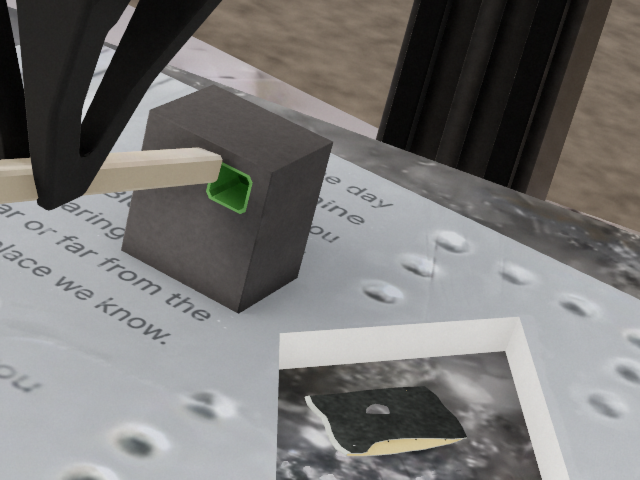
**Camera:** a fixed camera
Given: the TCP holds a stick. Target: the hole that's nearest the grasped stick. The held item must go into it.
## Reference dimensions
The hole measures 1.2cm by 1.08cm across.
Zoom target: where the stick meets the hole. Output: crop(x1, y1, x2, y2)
crop(130, 60, 300, 230)
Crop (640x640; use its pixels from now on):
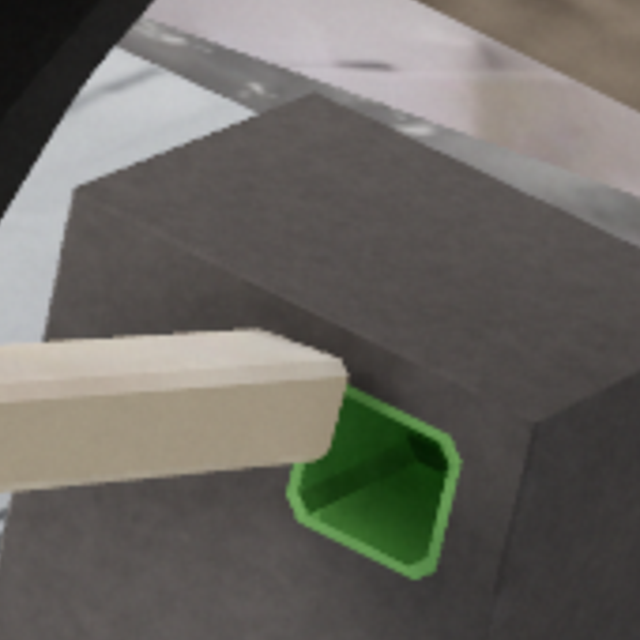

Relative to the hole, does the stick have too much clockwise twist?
No.

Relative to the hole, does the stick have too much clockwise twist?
No.

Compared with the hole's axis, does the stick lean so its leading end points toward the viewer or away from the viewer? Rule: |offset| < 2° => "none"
away

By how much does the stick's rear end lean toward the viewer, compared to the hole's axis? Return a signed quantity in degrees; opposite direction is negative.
10

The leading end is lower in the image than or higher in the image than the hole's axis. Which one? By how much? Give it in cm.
0.84 cm higher

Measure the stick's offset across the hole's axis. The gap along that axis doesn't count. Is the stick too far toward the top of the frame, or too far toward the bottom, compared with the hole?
Too far toward the top

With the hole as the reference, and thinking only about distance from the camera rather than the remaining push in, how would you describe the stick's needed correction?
Closer to the camera

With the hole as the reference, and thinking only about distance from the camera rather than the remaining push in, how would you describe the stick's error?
Further from the camera than the target
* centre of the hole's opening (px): (373, 478)
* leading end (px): (286, 395)
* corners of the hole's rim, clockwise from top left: (322, 382), (453, 448), (423, 574), (294, 508)
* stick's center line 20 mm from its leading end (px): (147, 406)
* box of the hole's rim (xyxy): [294, 382, 453, 574]
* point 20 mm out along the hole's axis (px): (220, 553)
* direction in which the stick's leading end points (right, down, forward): [0.44, -0.08, 0.90]

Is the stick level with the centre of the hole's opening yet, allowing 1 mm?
no
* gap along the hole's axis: 0.42 cm
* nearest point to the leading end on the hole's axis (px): (341, 494)
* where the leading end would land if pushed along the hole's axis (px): (318, 380)
